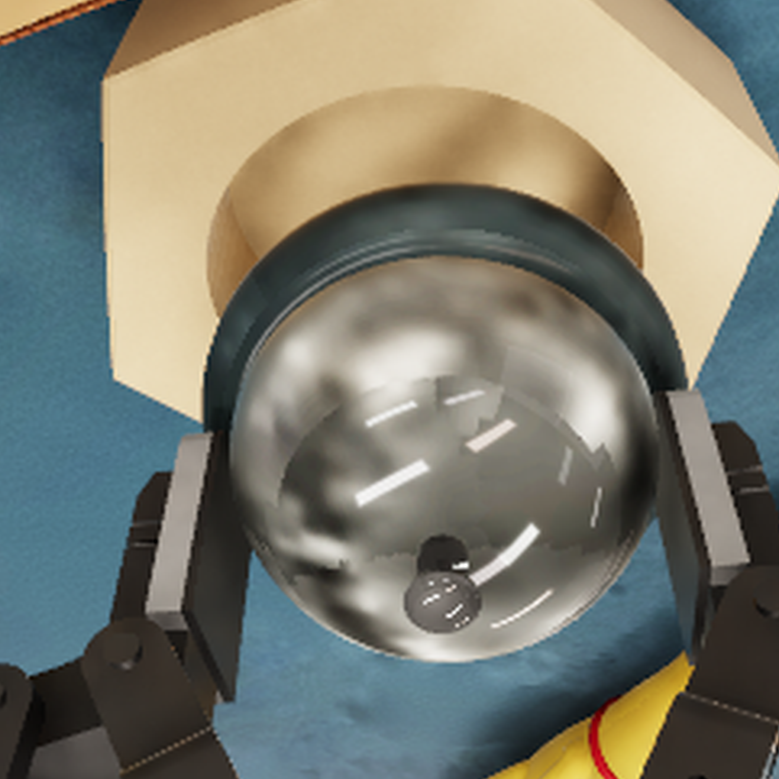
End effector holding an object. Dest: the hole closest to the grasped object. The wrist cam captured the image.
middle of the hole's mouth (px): [425, 279]
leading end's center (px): [445, 417]
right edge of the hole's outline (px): [643, 274]
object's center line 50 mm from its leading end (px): [443, 596]
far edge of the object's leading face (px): [449, 612]
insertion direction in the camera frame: [-0.07, -0.74, 0.67]
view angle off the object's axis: 27°
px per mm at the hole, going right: 5.3
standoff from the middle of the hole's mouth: 34.2 mm
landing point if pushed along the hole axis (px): [440, 287]
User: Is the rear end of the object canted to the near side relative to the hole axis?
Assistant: yes
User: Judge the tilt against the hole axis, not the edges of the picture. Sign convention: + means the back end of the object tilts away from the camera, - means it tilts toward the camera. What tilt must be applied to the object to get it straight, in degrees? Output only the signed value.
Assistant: +19
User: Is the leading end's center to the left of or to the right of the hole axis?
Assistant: right
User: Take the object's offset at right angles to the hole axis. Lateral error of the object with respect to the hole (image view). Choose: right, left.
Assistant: Right
